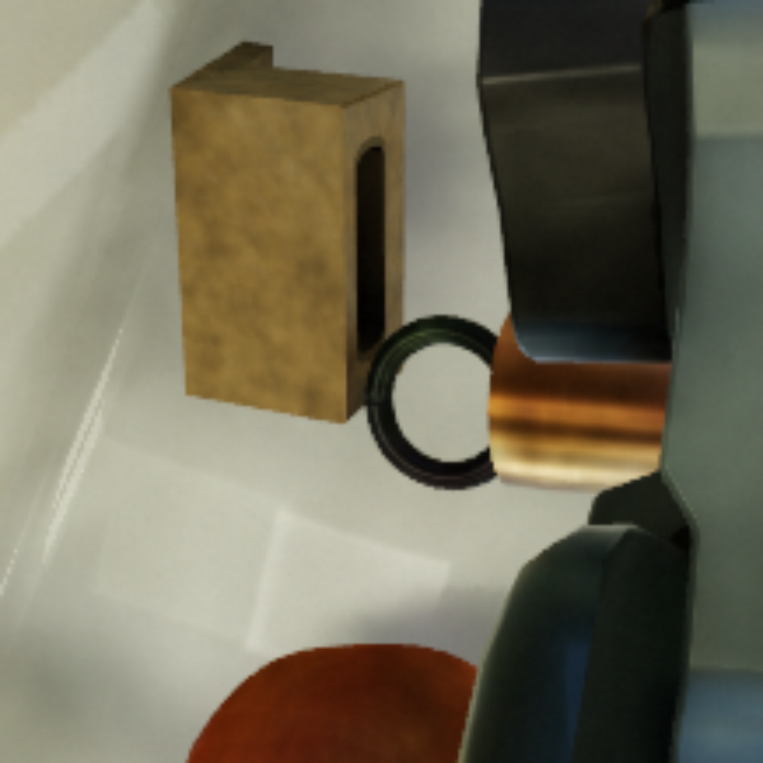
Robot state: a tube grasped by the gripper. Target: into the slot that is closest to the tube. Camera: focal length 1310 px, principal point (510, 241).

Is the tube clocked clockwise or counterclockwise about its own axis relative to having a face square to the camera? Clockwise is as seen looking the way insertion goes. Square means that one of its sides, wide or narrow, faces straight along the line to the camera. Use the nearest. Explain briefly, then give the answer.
Across its leading end, its midline runs from (365, 357) to (365, 436)
Square to the camera, that would run from (368, 356) to (361, 437)
So it's rolled about 13° counterclockwise
Answer: counterclockwise

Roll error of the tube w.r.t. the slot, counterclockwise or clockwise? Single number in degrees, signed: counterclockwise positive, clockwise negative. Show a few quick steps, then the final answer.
Across its leading end, its midline runs from (365, 357) to (365, 436)
Matched to the slot, that would run from (361, 359) to (368, 433)
So it's rolled about 11° clockwise
Answer: -11

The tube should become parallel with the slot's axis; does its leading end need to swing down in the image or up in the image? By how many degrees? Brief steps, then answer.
Leading end at (365, 396)
30 mm back along its center line: (575, 412)
If it were straight, that would be at (573, 434)
The difference has a component of 21.5 px up in the image
At about 7.7 px/mm, that's 21.5 / 7.7 = 2.8 mm
Its rear end leans asin(2.8 / 30) = 5° that way, so its leading end points down in the image
Answer: 5 deg up

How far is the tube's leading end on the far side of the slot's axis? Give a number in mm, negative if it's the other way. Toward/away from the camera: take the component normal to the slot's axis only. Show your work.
Leading end at (365, 396), slot at (370, 250)
Gap along the axis ≈ 0.9 mm
Pushed straight in, it lands at (359, 395)
Its miss has a component of 12.9 px away from the camera
Scale that way ≈ 2.95 px/mm
Offset = 12.9 / 2.95 = 4.4 mm
Answer: 4.4

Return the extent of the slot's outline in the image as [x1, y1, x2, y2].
[356, 146, 384, 352]

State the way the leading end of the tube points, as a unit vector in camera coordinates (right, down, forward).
[-0.95, -0.03, 0.31]

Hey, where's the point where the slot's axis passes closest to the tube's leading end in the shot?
(376, 251)
